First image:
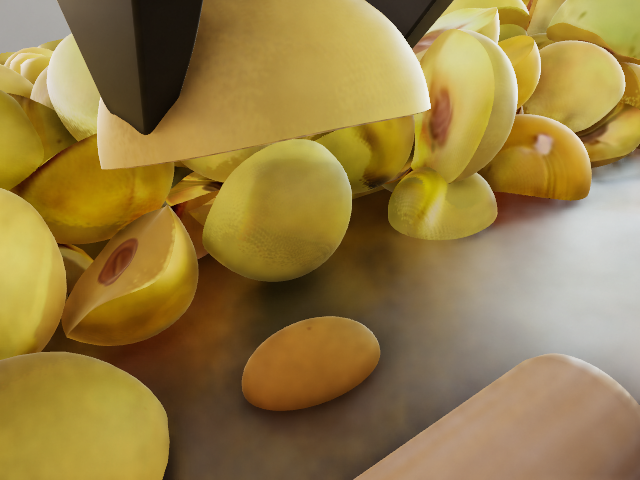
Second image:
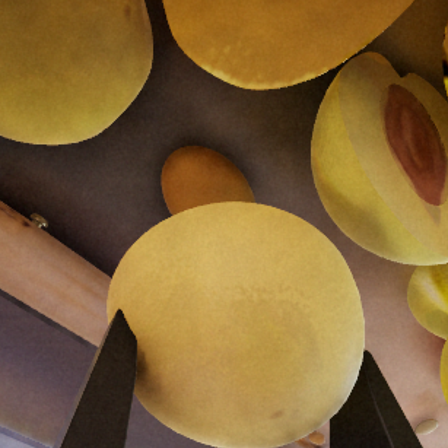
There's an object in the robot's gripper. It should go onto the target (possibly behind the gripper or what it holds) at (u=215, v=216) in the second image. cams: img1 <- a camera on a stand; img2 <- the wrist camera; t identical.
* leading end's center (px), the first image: (276, 137)
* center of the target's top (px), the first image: (305, 329)
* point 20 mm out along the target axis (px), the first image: (292, 267)
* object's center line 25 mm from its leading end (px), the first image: (249, 10)
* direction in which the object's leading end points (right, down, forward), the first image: [0.18, 0.93, 0.32]
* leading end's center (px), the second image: (241, 324)
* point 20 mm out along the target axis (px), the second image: (223, 248)
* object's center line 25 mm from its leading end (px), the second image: (267, 394)
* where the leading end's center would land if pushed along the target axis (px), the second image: (217, 222)
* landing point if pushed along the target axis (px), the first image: (313, 328)
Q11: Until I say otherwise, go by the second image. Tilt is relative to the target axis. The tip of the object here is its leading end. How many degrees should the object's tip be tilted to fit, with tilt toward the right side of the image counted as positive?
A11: 4.5°
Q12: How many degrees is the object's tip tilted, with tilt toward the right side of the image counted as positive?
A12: -4.5°
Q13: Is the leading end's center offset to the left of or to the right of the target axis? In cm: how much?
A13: right, 0.02 cm
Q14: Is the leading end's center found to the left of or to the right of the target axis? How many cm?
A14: right, 0.02 cm
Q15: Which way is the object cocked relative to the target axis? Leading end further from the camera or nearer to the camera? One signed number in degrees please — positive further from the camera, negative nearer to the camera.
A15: 1.5
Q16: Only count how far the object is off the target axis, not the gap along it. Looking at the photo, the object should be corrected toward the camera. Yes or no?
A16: Yes
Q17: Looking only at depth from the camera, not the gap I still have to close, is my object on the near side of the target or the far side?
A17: It's on the far side.
